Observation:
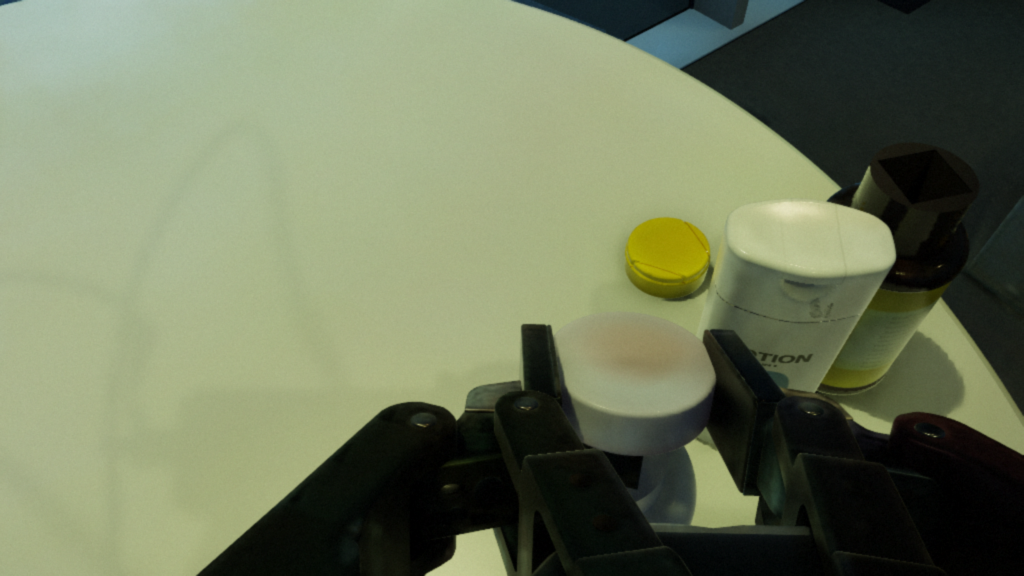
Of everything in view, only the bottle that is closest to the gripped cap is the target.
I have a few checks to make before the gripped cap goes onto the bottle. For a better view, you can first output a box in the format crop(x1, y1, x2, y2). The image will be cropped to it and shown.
crop(400, 246, 730, 576)
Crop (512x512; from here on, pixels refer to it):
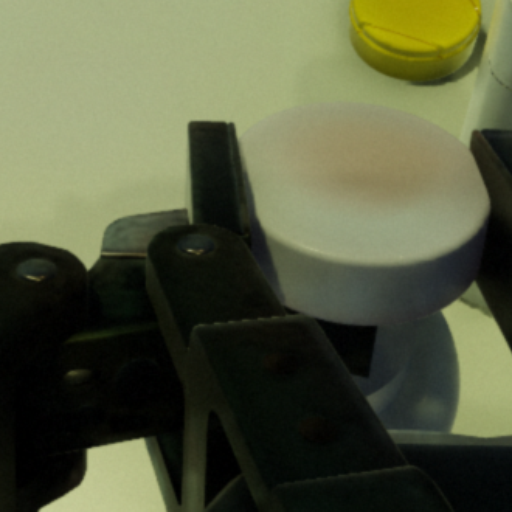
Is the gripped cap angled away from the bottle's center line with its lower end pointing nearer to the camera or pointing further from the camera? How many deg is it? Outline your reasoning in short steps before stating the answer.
If it were straight, the gripped cap would be seen about 29° from end-on
It's seen about 50° from end-on
Its top leans 50 - 29 = 21° further from the camera, so its lower end points nearer to the camera
Answer: 21° nearer
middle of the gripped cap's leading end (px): (349, 234)
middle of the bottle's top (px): (318, 308)
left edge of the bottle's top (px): (221, 292)
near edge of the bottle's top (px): (306, 404)
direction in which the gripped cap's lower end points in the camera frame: [-0.01, 0.85, 0.53]
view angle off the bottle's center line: 25°
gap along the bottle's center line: 27.7 mm
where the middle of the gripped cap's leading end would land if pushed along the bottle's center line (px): (338, 309)
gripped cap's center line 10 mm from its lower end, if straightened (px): (354, 202)
